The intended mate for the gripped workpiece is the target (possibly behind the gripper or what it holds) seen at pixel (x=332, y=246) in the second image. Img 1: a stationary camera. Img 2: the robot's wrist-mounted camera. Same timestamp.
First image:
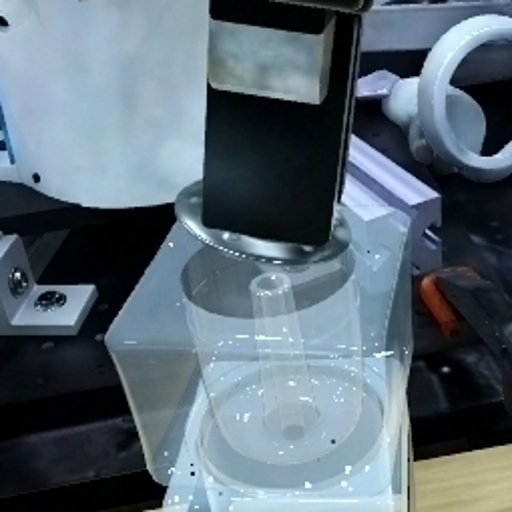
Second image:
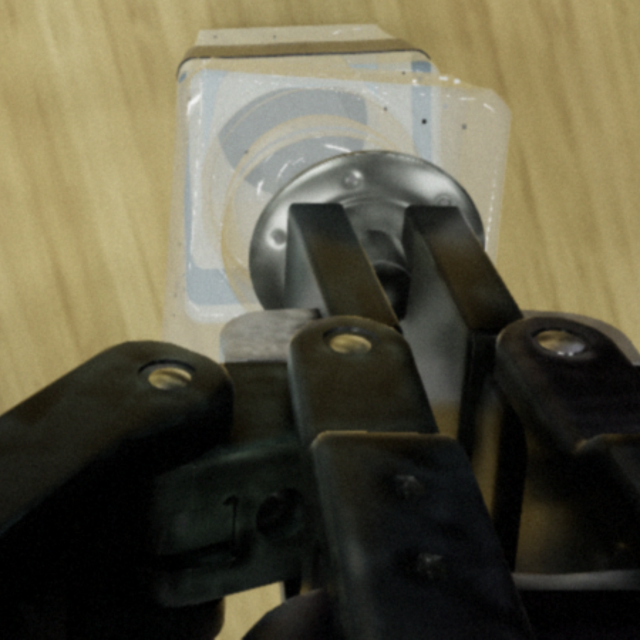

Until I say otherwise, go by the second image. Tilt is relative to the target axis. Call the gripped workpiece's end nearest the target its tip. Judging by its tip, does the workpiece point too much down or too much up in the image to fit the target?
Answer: up
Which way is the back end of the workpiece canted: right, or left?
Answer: It's canted right.
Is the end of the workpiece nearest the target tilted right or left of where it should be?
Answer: left
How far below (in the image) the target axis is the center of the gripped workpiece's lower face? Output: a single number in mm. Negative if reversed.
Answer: -0.5
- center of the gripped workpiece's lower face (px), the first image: (263, 220)
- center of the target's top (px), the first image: (267, 266)
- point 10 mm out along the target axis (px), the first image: (260, 217)
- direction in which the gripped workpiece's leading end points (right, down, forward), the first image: [-0.23, 0.84, 0.49]
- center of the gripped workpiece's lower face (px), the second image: (366, 254)
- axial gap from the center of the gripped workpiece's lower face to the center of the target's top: 7.0 mm
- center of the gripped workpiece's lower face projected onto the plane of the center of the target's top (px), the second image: (361, 243)
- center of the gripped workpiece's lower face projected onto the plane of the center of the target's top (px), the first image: (269, 254)
